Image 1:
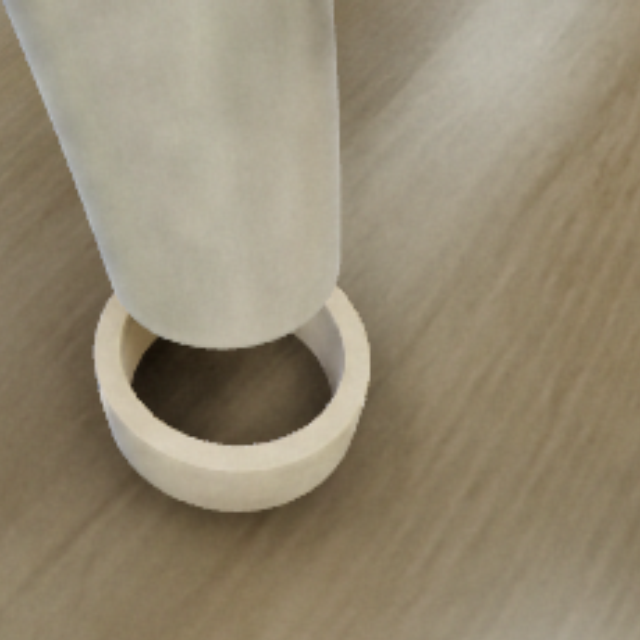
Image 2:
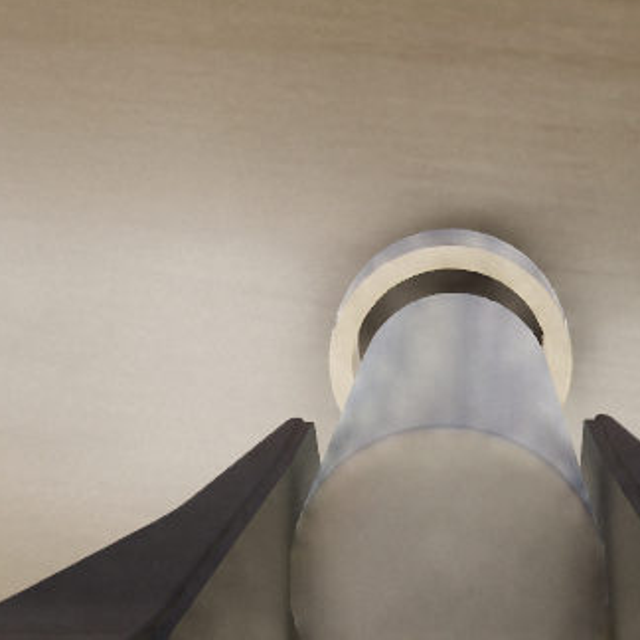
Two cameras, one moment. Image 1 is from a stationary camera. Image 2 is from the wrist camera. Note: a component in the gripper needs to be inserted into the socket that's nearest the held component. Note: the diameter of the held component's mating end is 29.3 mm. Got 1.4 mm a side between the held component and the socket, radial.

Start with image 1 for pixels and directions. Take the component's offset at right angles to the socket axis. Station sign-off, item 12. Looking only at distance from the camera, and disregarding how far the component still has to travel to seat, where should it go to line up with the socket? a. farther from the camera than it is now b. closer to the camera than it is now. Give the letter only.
b
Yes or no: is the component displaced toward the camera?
No
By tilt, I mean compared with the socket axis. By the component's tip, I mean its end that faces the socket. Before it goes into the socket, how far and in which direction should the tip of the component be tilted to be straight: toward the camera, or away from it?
2° away from the camera
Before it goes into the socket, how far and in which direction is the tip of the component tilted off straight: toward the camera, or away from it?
2° toward the camera
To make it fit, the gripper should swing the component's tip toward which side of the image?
Left
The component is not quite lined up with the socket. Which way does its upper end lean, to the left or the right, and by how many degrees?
To the left, 5°
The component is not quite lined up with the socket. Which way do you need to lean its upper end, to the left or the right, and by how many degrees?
To the right, 5°
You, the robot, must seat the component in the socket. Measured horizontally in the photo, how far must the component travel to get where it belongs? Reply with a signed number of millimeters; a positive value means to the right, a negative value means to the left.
+1 mm
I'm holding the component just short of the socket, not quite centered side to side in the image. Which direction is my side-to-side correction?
Rightward.
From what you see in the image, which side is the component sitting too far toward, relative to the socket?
The left
